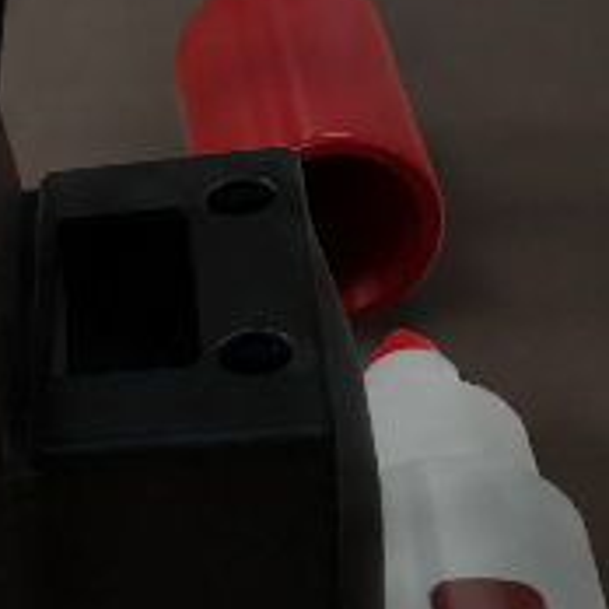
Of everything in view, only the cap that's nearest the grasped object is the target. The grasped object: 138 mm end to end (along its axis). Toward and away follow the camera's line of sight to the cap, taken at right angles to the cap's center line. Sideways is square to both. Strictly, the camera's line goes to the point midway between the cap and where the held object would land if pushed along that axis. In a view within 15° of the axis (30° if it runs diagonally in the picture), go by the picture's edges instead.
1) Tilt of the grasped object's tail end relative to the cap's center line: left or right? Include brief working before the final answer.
Leading end at (400,338)
20 mm back along its center line: (432,517)
If it were straight, that would be at (454,518)
The difference has a component of 20.3 px left
At about 17.1 px/mm, that's 20.3 / 17.1 = 1.2 mm
Its tail end leans asin(1.2 / 20) = 3° that way, so its leading end points right
Final answer: Left

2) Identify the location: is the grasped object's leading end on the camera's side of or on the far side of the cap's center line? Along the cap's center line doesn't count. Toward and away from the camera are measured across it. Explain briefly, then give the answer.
Leading end at (400,338), cap at (325,237)
Gap along the axis ≈ 11.4 mm
Pushed straight in, it lands at (374,252)
Its miss has a component of 27.2 px away from the camera
Scale that way ≈ 11.41 px/mm
Offset = 27.2 / 11.41 = 2.4 mm
Final answer: Far side
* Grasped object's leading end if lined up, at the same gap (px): (348,323)
